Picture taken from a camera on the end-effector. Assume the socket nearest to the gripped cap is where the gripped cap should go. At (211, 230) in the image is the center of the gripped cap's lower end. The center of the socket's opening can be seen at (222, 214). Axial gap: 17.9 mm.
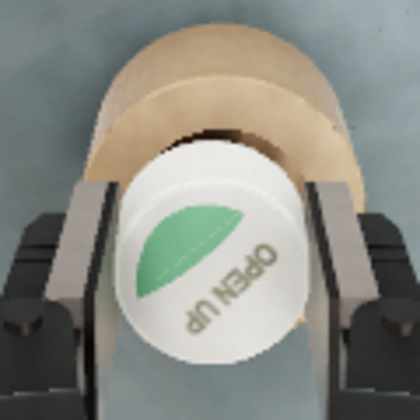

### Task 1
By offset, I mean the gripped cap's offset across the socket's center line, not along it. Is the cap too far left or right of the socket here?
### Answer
left
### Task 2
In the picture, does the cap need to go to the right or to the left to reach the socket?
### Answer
It needs to go to the right.
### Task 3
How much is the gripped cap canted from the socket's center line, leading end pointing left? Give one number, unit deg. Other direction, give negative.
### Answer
+1
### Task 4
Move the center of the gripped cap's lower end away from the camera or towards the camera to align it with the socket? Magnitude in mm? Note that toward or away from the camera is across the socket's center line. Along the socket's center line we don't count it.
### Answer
6.1 mm away
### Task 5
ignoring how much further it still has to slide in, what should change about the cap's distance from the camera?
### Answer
make it farther
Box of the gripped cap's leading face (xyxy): [116, 140, 306, 318]
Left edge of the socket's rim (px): (133, 216)
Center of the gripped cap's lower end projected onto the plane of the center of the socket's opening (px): (211, 182)
